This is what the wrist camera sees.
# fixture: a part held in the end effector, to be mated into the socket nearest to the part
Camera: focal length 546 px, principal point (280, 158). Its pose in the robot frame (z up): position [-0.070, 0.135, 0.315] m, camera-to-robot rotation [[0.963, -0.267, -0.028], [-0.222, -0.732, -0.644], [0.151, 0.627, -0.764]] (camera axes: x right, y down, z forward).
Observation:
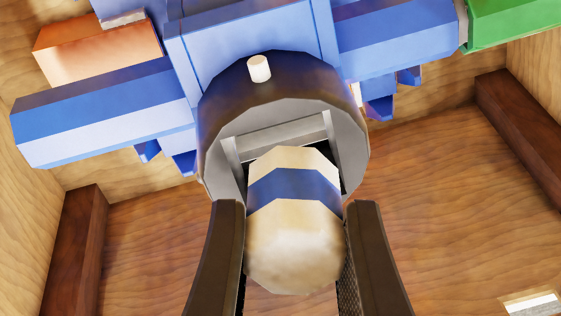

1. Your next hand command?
Tilt the part's tail end 9° right, pivoting on its leading end. Then guide it straight in.
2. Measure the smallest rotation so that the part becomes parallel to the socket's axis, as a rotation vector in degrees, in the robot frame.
[1, 9, 0]
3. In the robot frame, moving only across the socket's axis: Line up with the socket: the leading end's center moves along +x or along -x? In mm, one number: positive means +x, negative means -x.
-0.8
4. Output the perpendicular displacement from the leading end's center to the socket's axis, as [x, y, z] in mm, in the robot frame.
[-0.8, -1.6, 0.0]
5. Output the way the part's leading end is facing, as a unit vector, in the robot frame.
[0.15, -0.02, -0.99]
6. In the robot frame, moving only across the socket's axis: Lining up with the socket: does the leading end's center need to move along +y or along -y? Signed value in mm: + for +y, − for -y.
-1.6
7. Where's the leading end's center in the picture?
(292, 175)
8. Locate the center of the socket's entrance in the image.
(287, 168)
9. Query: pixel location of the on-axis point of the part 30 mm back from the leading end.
(294, 269)
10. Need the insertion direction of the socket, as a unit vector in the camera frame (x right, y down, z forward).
[-0.15, -0.63, 0.76]
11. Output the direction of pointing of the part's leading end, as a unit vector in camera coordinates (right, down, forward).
[0.00, -0.64, 0.76]
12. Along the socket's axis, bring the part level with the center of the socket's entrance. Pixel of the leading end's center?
(289, 163)
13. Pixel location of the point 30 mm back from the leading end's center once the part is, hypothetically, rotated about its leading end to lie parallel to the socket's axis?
(315, 266)
